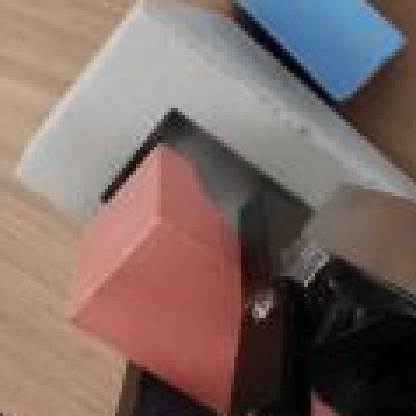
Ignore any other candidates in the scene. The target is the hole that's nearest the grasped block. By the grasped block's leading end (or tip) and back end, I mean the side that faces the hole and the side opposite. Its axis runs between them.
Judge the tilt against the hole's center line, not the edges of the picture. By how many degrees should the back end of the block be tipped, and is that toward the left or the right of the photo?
4°, toward the right.
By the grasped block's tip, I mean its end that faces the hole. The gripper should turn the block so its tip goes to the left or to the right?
So the tip goes to the left.
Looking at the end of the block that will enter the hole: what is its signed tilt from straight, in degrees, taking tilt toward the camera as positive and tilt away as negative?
4°
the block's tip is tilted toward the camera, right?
yes
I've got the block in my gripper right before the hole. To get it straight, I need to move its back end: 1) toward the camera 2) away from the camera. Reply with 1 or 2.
1
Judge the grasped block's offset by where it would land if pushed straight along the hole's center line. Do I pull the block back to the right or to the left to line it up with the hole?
right
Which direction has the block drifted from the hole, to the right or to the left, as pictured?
It has drifted to the left.
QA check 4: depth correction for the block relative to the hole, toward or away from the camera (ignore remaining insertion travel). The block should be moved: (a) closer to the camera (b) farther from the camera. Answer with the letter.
a
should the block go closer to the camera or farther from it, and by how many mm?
closer to the camera, 3.2 mm
